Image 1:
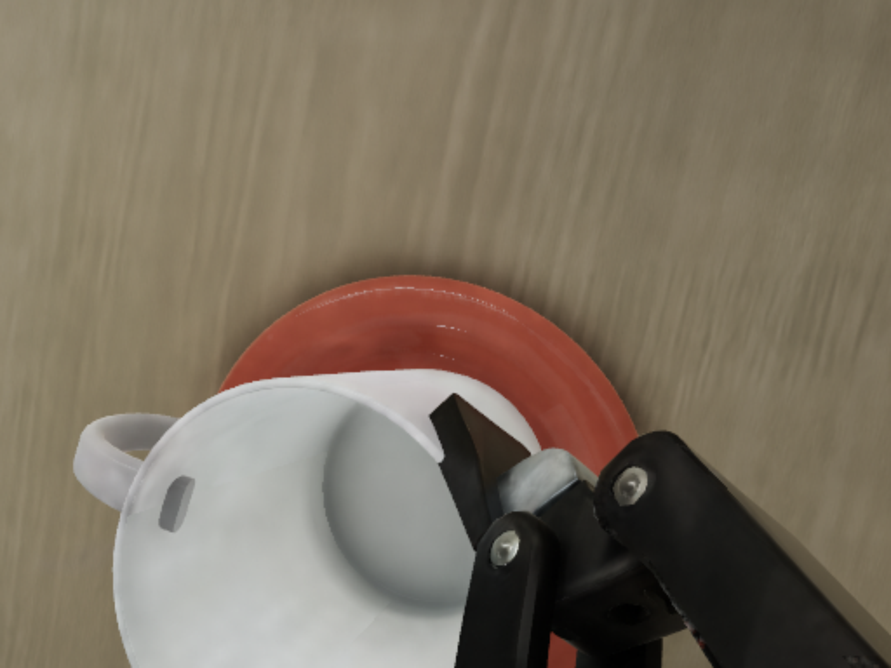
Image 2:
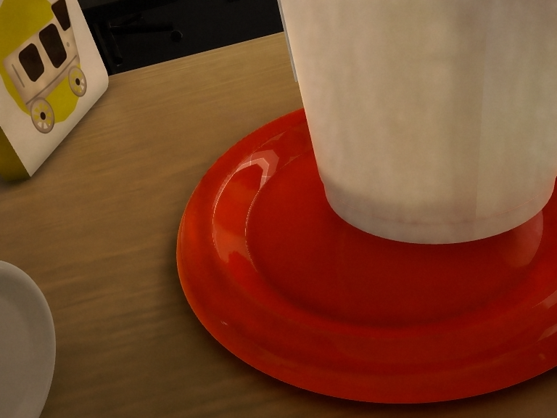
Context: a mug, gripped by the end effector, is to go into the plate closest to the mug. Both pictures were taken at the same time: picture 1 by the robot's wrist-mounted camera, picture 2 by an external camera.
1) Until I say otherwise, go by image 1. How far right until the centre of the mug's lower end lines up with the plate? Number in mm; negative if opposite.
-10
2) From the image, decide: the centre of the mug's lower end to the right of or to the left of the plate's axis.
Right
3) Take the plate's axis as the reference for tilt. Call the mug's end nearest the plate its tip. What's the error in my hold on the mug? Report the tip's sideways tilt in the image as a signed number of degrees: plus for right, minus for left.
4°
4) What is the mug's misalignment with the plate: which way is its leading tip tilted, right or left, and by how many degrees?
Right, 4 degrees
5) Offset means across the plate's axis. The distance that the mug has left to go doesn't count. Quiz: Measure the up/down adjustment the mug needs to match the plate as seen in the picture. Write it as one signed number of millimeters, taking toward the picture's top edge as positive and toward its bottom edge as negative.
-11 mm
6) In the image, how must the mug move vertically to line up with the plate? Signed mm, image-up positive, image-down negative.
-11 mm
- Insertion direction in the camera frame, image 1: [0.20, -0.06, 0.98]
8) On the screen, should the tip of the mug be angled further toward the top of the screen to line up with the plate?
Yes
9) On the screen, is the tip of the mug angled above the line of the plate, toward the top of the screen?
No
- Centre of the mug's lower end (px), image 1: (434, 487)
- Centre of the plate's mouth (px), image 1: (405, 518)
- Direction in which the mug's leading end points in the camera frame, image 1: [0.27, -0.03, 0.96]
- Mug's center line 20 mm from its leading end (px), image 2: (432, 115)
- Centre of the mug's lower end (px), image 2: (432, 176)
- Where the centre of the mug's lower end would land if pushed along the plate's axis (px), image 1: (438, 482)
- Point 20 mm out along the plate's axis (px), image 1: (386, 541)
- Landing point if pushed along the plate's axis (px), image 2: (432, 190)
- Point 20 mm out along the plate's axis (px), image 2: (380, 133)
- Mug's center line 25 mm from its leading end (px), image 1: (405, 509)
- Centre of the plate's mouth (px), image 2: (384, 188)
